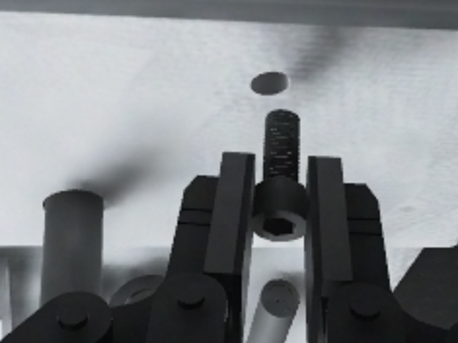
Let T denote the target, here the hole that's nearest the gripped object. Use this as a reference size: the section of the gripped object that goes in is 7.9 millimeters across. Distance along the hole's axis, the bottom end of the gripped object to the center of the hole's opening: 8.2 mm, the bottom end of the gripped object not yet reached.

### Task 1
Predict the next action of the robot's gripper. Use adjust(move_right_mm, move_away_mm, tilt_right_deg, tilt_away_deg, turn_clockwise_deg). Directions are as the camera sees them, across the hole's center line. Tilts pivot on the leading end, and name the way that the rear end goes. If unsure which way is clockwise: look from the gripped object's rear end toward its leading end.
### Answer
adjust(-1.6, -2.5, 8, 5, 0)

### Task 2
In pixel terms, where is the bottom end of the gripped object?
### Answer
(282, 118)

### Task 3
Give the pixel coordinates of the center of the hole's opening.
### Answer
(270, 84)

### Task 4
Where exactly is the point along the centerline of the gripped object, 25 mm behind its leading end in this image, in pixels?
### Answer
(279, 214)

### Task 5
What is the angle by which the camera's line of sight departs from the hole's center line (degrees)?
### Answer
55°

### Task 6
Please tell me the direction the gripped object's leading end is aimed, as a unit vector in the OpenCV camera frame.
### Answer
[0.08, -0.70, 0.71]

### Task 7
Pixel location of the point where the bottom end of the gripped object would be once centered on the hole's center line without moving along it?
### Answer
(274, 113)

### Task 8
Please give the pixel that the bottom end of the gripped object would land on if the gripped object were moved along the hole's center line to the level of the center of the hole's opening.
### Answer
(278, 89)

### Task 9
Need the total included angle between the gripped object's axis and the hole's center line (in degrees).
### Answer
9°
